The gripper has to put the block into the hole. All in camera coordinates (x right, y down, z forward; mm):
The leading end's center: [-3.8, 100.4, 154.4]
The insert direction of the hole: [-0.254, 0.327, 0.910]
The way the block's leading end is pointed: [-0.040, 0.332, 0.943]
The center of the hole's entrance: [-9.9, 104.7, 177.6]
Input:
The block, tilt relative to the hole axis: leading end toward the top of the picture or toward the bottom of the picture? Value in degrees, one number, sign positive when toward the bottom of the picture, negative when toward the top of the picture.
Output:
0

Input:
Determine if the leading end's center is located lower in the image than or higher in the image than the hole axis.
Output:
lower

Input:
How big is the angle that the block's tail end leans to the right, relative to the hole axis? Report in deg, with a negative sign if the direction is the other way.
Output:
-12
